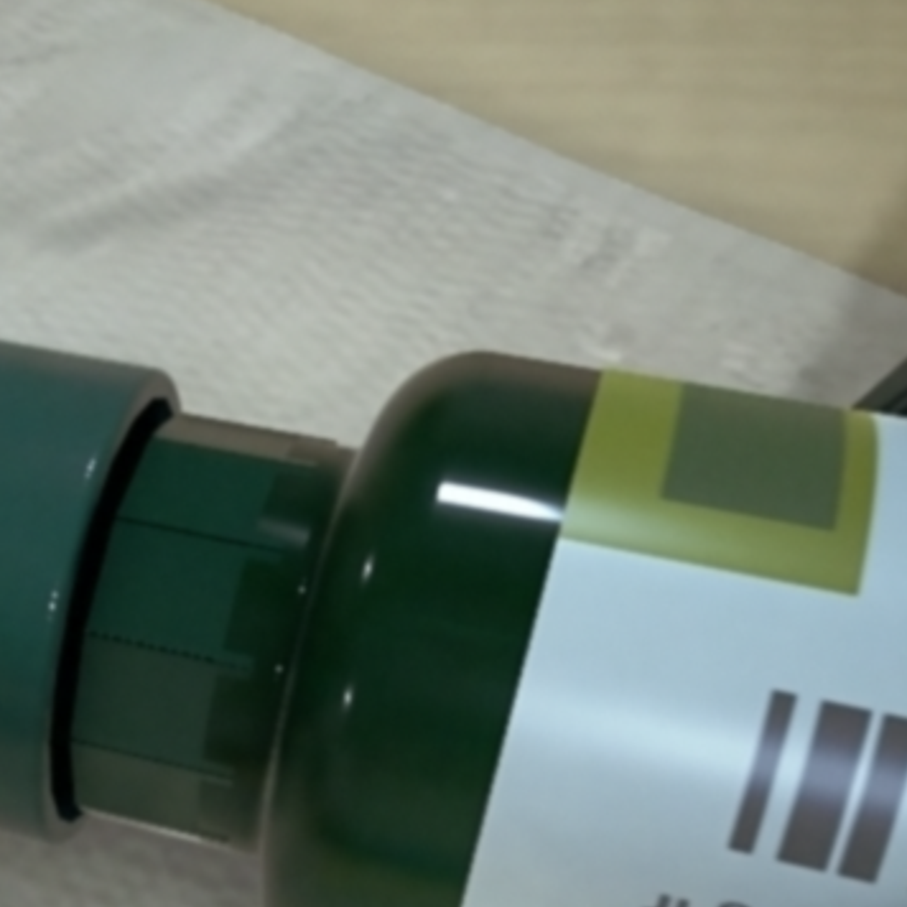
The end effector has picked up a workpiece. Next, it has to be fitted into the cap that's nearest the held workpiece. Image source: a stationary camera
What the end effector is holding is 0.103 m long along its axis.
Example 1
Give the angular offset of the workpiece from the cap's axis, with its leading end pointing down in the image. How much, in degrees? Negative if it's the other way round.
0
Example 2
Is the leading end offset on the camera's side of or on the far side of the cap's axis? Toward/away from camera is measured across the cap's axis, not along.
far side
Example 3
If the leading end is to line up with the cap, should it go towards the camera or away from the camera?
towards
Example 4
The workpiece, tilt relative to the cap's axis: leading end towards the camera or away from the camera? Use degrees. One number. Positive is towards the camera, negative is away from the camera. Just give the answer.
-1
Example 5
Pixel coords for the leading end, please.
(136, 619)
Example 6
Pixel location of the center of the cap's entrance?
(118, 614)
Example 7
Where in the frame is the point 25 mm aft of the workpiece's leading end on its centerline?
(447, 687)
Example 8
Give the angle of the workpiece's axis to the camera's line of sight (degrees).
78
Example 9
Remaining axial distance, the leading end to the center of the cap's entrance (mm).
1 mm
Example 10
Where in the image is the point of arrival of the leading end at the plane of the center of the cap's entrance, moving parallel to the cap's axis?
(123, 616)
